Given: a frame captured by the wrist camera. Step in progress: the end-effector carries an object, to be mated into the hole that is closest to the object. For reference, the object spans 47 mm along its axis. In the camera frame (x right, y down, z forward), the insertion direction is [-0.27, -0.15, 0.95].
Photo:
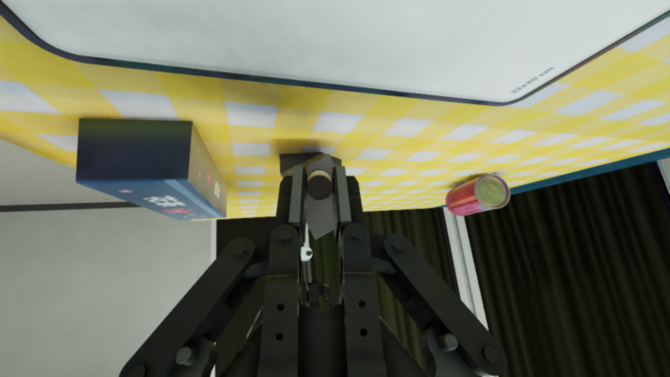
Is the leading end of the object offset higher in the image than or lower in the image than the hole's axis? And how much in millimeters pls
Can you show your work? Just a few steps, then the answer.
Leading end at [319, 181], hole at [318, 180]
Gap along the axis ≈ 16.8 mm
Pushed straight in, it lands at [314, 178]
Its miss has a component of 1.8 px toward the top of the picture
Scale that way ≈ 1.3 px/mm
Offset = 1.8 / 1.3 = 1.4 mm
So: 1.4 mm higher

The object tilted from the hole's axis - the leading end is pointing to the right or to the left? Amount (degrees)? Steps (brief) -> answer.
Leading end at [319, 181]
30 mm back along its center line: [319, 184]
If it were straight, that would be at [330, 187]
The difference has a component of 10.5 px to the left
At about 1.67 px/mm, that's 10.5 / 1.67 = 6.3 mm
Its tail end leans asin(6.3 / 30) = 12° that way, so its leading end points to the right
So: 12 degrees right

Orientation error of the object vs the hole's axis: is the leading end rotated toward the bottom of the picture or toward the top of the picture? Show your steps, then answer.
Leading end at [319, 181]
30 mm back along its center line: [319, 184]
If it were straight, that would be at [330, 187]
The difference has a component of 3.1 px toward the top of the picture
At about 1.69 px/mm, that's 3.1 / 1.69 = 1.8 mm
Its tail end leans asin(1.8 / 30) = 3° that way, so its leading end points toward the bottom of the picture
So: down

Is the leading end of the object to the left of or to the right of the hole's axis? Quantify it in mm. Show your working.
Leading end at [319, 181], hole at [318, 180]
Gap along the axis ≈ 16.8 mm
Pushed straight in, it lands at [314, 178]
Its miss has a component of 4.2 px to the left
Scale that way ≈ 1.29 px/mm
Offset = 4.2 / 1.29 = 3.3 mm
So: 3.3 mm left

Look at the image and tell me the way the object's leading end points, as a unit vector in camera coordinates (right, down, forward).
[-0.06, -0.09, 0.99]
